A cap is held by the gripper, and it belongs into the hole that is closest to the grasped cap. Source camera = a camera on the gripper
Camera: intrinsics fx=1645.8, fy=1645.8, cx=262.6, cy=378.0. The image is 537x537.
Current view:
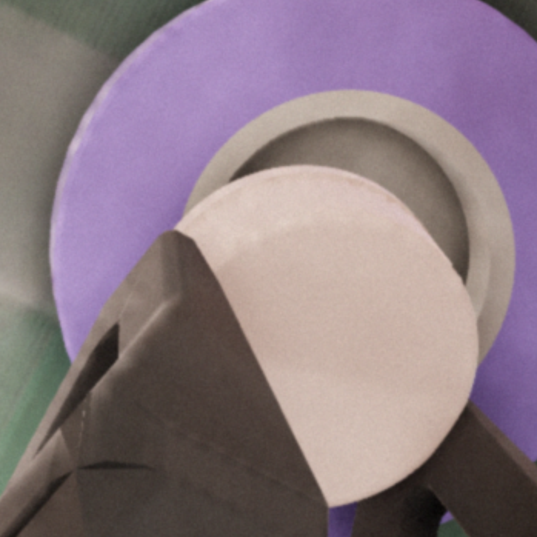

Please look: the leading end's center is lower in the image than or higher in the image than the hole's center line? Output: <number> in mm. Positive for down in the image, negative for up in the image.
4.1

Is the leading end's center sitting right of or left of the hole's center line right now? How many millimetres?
Left, 9.8 mm

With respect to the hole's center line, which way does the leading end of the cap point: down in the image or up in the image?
Up

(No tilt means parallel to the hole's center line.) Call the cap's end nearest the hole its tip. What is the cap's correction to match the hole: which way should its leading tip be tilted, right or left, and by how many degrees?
Right, 3 degrees

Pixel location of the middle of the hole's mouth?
(347, 266)

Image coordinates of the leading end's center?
(294, 316)

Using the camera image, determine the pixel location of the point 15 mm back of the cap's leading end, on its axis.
(322, 363)

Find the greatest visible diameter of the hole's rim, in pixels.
296 px

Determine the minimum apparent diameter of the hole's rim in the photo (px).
285 px

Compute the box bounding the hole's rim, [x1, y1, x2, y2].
[201, 116, 489, 410]

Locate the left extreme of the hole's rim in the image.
(201, 268)

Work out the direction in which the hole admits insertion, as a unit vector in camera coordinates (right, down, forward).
[-0.15, -0.18, 0.97]

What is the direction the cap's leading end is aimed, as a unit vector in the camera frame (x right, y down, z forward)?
[-0.20, -0.39, 0.90]

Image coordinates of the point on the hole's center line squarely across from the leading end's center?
(373, 280)

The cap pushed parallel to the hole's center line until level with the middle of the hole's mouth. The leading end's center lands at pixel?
(273, 298)

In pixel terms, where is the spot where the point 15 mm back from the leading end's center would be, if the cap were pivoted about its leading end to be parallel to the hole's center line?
(316, 335)

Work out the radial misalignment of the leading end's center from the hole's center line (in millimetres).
10.7 mm
